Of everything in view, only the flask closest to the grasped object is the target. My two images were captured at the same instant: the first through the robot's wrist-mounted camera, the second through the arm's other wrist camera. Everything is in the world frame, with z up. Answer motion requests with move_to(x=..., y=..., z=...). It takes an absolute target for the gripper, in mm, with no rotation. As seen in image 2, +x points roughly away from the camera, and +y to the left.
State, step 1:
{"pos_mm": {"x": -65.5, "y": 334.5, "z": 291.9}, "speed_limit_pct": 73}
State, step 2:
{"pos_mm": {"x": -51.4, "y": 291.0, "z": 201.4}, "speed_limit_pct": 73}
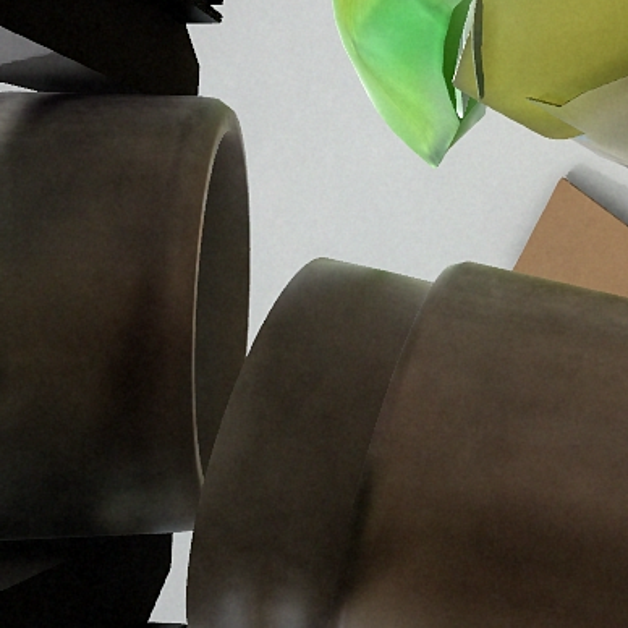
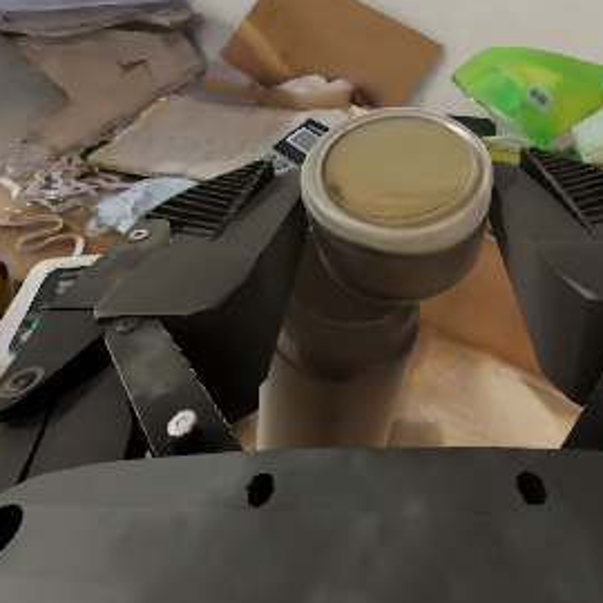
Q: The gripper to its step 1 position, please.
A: move_to(x=-65.5, y=334.5, z=291.9)

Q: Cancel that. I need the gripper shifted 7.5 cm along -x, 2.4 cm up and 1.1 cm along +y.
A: move_to(x=-126.4, y=302.0, z=225.4)

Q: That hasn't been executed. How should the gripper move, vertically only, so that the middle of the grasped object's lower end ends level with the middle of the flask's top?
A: move_to(x=-51.4, y=291.0, z=186.7)
